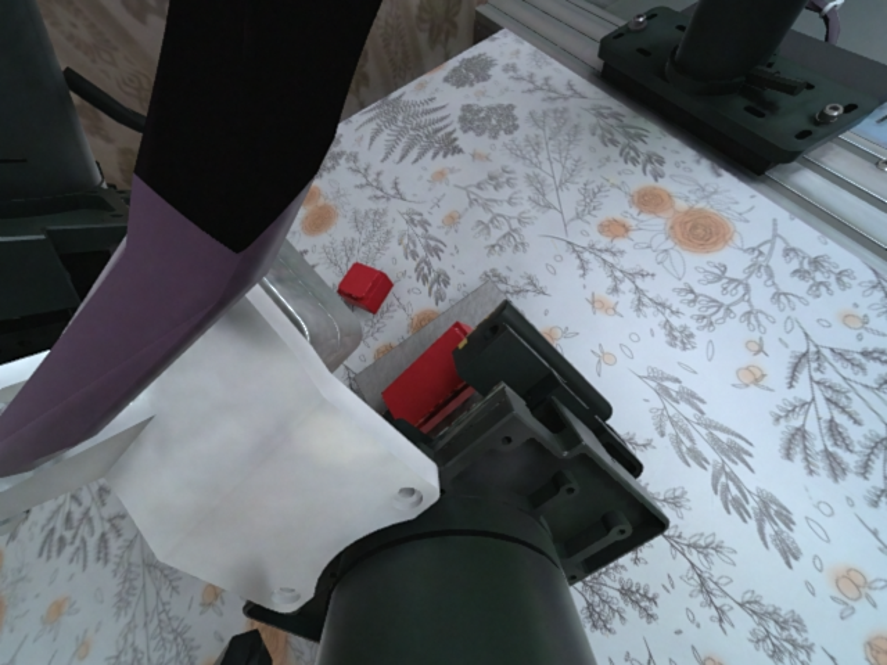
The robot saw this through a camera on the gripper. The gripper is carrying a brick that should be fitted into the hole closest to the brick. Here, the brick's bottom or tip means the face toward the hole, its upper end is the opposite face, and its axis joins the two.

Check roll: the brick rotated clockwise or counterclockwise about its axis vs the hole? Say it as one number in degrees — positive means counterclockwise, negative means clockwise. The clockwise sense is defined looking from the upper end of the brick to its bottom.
0.5
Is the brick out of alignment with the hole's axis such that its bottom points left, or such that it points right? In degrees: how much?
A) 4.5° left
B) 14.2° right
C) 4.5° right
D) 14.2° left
B
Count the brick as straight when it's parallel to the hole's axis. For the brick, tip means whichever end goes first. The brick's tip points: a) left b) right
b
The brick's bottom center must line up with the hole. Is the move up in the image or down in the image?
Up
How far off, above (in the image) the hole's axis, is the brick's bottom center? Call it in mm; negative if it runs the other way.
-1.9
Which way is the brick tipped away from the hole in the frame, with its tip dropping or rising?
rising
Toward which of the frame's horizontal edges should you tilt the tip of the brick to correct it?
Toward the bottom edge
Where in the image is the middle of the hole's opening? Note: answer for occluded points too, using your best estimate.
[451, 381]
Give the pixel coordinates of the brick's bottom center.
[447, 380]
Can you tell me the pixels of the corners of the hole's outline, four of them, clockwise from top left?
[398, 390], [477, 333], [508, 372], [423, 434]
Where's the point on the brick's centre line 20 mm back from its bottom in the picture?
[431, 380]
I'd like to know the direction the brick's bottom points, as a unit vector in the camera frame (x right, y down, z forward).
[0.44, 0.14, 0.89]
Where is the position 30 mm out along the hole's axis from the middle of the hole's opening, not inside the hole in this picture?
[441, 370]
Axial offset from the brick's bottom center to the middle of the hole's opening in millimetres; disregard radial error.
Can't tell exactly at this size: probably 0 to 17 mm. A closer look would settle it.
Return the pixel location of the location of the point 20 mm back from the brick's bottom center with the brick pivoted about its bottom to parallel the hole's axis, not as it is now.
[440, 372]
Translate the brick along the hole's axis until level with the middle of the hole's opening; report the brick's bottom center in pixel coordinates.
[451, 384]
